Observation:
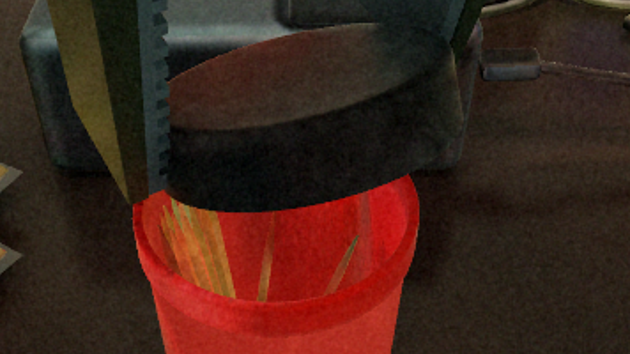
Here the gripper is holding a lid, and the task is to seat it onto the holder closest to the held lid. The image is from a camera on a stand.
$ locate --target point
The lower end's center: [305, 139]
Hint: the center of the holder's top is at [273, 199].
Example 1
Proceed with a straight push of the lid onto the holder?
Not yet. Tilt the lid's top 11° right and 17° closer to the camera, pivoting on its lower end. Move the lid 6 mm left and 4 mm closer to the camera. Then slide it straight on.
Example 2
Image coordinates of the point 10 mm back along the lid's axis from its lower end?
[294, 85]
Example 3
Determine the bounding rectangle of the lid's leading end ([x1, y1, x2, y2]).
[159, 83, 462, 212]
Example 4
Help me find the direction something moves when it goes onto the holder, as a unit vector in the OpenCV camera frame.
[0.06, 0.72, 0.69]
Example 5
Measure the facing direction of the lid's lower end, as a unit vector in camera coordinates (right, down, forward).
[0.24, 0.88, 0.42]
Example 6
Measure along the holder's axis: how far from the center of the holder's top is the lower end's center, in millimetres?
10 mm
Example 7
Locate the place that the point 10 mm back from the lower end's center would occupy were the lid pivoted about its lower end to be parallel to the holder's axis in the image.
[306, 92]
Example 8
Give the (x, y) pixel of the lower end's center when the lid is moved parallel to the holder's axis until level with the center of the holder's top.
[305, 182]
